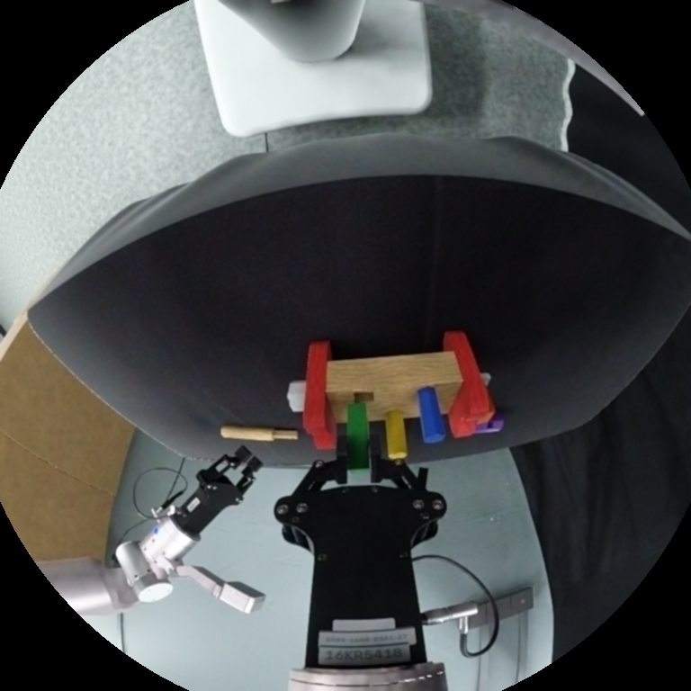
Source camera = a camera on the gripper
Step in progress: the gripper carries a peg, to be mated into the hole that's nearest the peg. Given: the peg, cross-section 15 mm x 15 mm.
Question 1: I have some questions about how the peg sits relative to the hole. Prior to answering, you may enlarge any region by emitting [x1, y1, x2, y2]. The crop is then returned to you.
[300, 360, 400, 460]
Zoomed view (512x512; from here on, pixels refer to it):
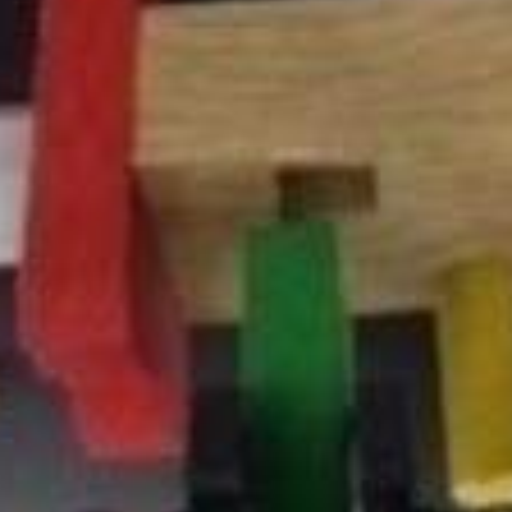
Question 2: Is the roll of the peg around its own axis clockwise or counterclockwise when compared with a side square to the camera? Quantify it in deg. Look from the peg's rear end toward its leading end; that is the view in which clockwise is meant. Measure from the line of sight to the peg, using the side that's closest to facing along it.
Counterclockwise, 8°
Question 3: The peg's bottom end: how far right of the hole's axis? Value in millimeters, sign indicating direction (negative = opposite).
-6
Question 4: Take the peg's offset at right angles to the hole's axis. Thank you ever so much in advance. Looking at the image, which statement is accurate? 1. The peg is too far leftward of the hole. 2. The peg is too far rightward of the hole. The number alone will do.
1
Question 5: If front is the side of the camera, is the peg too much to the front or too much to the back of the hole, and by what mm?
Too much to the back, 7 mm.
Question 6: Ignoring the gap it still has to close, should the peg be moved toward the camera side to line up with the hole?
Yes
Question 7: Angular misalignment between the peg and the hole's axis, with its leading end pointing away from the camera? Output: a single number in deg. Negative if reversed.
-1
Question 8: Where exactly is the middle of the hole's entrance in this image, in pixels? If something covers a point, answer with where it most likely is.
(328, 193)
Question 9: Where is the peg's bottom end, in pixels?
(294, 239)
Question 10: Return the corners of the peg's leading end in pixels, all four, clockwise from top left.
(239, 222), (335, 212), (347, 255), (256, 264)
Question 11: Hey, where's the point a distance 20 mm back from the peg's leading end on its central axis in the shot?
(298, 356)
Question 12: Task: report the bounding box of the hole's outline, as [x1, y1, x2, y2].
[274, 163, 379, 220]
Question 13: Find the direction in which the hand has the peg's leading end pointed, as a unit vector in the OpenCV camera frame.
[-0.01, -0.76, 0.65]
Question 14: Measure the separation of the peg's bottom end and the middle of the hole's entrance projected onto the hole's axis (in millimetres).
4 mm
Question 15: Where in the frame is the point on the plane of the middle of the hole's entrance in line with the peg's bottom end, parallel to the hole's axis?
(293, 215)
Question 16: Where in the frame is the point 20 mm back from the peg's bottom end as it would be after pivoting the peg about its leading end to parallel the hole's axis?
(298, 355)
